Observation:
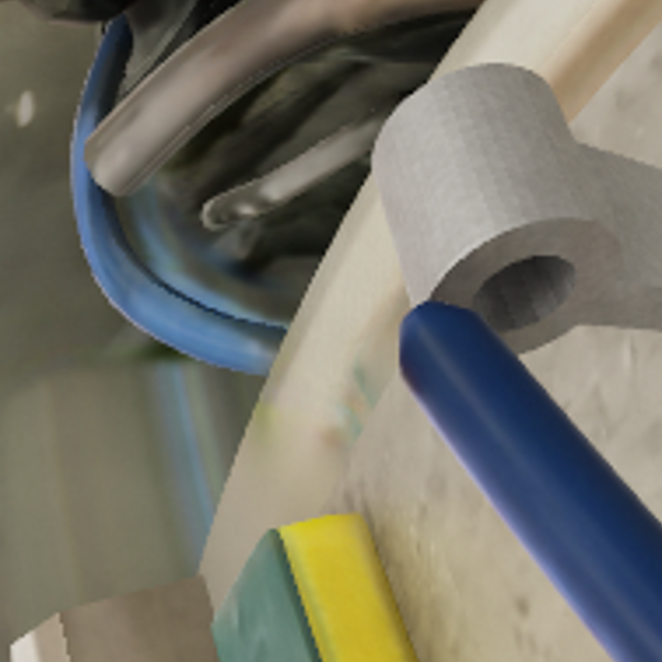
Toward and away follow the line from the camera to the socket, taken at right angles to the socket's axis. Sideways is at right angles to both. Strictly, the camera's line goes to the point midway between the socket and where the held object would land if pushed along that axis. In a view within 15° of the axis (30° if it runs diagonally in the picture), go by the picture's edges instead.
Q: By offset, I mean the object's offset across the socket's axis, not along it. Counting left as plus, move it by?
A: -10.9 mm

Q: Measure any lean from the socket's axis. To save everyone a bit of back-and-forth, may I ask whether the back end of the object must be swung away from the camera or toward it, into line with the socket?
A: Toward

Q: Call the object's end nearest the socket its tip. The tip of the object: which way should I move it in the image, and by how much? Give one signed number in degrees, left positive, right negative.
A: -14°

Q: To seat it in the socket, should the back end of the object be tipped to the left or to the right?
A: left

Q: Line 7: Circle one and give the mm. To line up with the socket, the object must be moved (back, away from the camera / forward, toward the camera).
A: Back, away from the camera, 6.8 mm

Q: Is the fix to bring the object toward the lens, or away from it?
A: Away from the lens, 6.8 mm.

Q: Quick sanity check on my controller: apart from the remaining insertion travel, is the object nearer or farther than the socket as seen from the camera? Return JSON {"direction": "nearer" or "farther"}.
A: {"direction": "nearer"}
